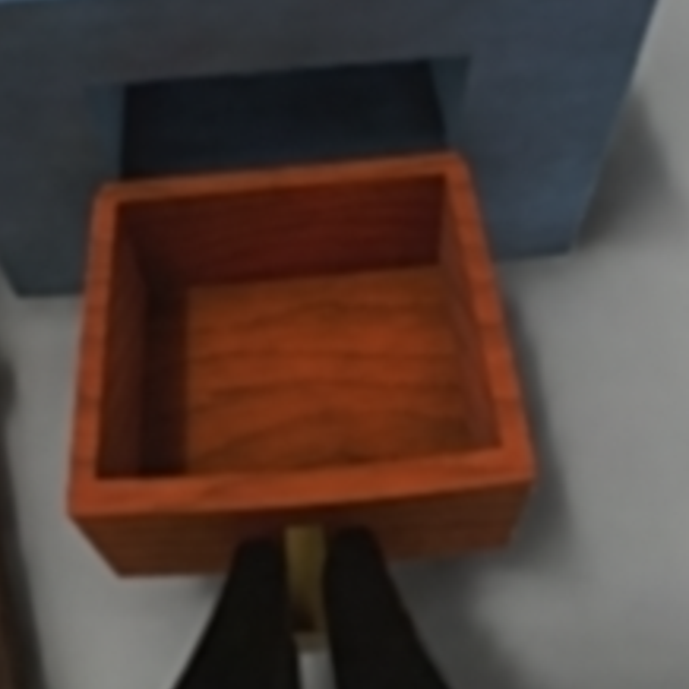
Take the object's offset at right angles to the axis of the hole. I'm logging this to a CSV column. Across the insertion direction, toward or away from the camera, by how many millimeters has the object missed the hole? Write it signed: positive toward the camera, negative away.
-11

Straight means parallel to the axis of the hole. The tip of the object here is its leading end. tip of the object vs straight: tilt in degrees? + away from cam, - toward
+5.0°
